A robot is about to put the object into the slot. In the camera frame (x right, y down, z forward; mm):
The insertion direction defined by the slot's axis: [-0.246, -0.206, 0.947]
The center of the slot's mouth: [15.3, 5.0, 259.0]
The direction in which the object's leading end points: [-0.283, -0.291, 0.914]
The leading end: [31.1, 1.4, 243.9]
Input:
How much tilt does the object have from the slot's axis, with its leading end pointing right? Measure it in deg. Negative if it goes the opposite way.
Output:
-2
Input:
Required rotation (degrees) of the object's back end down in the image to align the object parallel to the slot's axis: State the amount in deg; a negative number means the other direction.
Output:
-5
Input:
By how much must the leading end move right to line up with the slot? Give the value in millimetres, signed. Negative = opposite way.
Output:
-12
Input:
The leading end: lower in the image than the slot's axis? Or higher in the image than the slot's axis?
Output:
higher
